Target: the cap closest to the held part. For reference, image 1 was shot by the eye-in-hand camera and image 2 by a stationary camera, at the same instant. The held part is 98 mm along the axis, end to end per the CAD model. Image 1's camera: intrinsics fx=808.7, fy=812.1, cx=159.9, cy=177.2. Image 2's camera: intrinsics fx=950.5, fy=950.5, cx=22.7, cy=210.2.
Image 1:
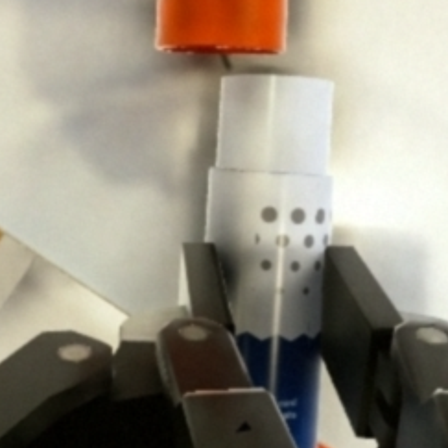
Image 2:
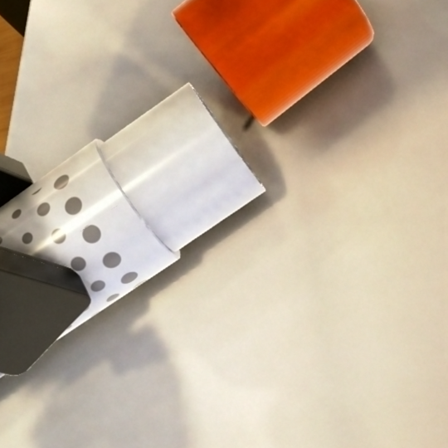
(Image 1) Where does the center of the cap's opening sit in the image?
[219, 50]
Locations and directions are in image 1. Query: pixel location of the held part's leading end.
[276, 80]
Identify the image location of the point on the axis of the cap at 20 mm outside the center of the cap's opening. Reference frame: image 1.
[215, 146]
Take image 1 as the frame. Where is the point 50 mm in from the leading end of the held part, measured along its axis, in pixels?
[262, 314]
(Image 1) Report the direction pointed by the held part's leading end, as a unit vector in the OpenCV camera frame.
[0.06, -1.00, -0.03]
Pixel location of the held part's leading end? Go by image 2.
[227, 136]
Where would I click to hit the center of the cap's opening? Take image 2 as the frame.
[217, 69]
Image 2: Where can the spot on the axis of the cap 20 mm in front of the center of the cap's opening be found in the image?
[132, 138]
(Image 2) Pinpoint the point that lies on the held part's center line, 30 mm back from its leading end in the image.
[90, 230]
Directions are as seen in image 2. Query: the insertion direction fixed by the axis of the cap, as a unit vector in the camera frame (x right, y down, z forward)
[0.75, -0.61, -0.27]
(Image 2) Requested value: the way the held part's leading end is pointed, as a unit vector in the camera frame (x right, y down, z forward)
[0.79, -0.56, -0.24]
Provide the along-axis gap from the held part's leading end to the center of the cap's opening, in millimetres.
6 mm
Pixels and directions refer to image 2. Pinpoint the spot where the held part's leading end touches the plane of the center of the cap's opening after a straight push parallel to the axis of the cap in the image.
[253, 115]
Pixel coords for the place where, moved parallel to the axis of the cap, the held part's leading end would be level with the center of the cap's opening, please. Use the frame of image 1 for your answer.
[278, 53]
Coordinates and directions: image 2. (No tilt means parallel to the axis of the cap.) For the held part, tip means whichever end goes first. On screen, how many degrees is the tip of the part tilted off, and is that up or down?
3°, down
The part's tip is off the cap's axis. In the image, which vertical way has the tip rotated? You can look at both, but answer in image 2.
Down
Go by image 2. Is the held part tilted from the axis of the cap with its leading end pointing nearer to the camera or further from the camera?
further
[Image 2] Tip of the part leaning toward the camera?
No
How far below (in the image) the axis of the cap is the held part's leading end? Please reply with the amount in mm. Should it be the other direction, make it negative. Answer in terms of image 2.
11
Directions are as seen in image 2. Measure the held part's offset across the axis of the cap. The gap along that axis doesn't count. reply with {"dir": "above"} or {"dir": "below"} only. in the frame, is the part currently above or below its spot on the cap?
{"dir": "below"}
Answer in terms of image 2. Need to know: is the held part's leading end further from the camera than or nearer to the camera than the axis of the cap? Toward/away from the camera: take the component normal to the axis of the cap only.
nearer
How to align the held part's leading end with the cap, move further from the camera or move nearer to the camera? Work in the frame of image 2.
further
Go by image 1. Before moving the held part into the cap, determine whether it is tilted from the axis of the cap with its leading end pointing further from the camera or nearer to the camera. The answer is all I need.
further
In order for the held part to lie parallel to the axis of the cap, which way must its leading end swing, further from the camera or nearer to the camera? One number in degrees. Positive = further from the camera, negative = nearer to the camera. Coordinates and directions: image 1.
-4
